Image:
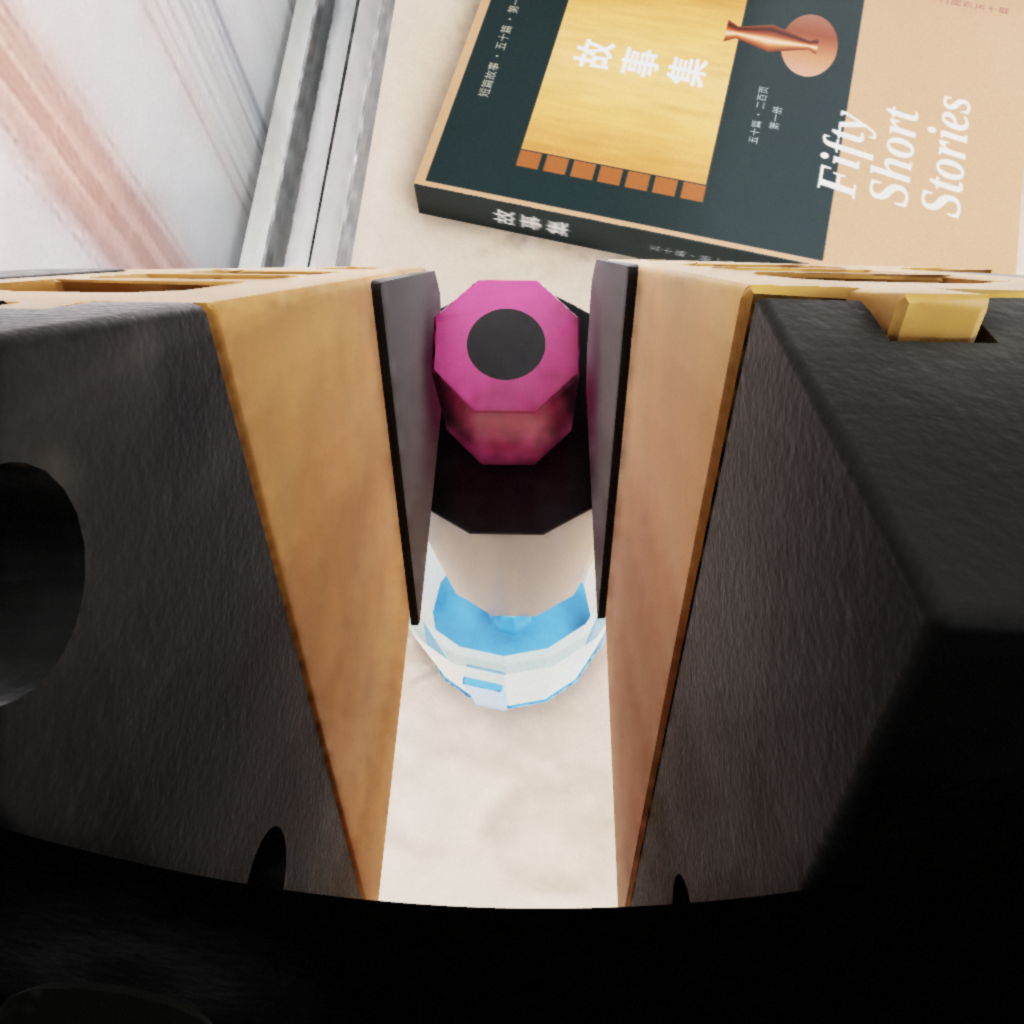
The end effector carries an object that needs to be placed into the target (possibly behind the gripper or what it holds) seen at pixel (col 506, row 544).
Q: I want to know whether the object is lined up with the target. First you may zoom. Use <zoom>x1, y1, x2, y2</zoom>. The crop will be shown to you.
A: <zoom>210, 200, 780, 770</zoom>
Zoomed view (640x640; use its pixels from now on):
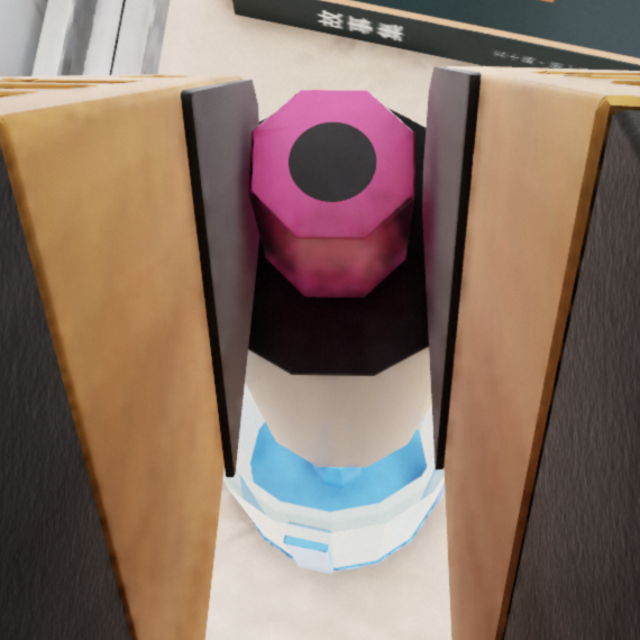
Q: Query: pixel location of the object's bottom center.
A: (343, 379)
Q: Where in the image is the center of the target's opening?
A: (332, 387)
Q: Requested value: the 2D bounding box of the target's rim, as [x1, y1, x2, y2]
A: [208, 274, 454, 510]
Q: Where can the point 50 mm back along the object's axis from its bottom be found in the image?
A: (338, 287)
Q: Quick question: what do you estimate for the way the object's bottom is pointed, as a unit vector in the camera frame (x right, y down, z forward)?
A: [0.02, 0.27, 0.96]
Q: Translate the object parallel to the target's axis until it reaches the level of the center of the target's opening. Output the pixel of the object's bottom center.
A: (343, 384)
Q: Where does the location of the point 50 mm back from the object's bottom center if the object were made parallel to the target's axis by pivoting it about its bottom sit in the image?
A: (338, 265)
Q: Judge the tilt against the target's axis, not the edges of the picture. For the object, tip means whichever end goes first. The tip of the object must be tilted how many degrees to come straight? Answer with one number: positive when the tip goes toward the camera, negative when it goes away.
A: +3.4°
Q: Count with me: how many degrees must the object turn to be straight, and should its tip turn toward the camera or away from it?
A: 3.4 degrees, toward the camera.
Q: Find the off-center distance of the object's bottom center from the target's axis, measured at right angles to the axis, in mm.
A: 2.1 mm
